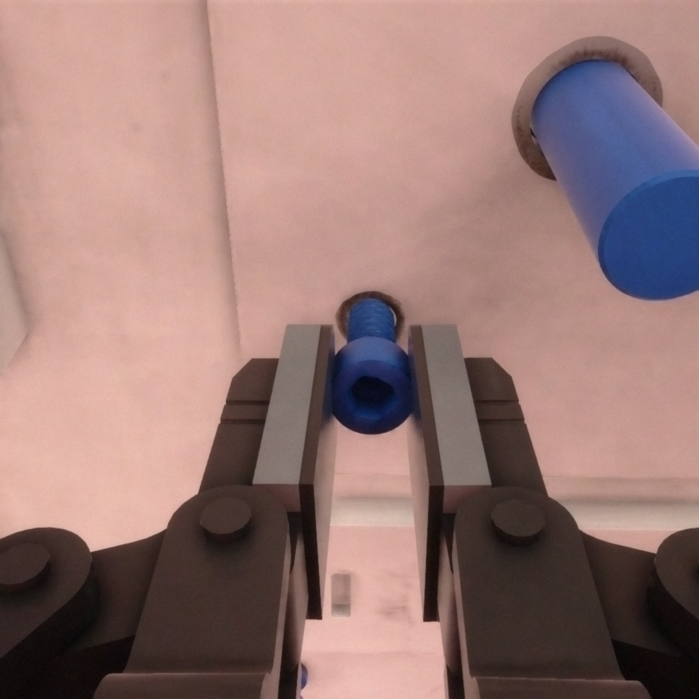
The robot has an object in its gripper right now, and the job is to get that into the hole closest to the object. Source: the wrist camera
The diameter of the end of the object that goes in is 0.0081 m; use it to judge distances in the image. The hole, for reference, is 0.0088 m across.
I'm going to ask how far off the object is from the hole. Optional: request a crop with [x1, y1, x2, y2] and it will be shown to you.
[280, 250, 500, 470]
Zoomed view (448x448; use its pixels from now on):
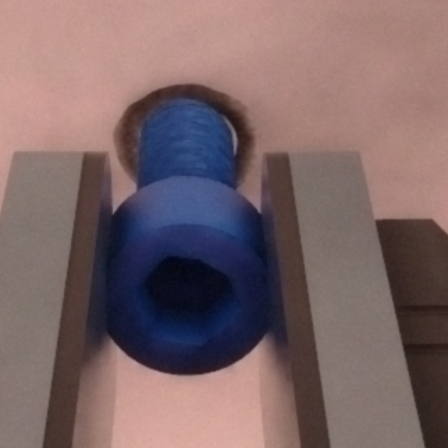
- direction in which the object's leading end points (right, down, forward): [0.02, -0.44, 0.90]
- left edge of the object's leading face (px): (138,142)
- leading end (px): (186,142)
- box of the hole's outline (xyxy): [138, 102, 236, 185]
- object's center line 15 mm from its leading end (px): (186,219)
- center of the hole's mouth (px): (187,144)
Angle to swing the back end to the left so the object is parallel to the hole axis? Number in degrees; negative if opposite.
0
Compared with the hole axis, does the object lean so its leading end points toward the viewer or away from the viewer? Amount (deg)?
10° away
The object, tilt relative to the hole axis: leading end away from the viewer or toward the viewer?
away
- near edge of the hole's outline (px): (186,102)
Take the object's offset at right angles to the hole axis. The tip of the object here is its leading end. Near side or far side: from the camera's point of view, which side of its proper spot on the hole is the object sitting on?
Near side
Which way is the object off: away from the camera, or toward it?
toward
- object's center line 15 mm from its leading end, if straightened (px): (187,247)
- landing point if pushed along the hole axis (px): (186,126)
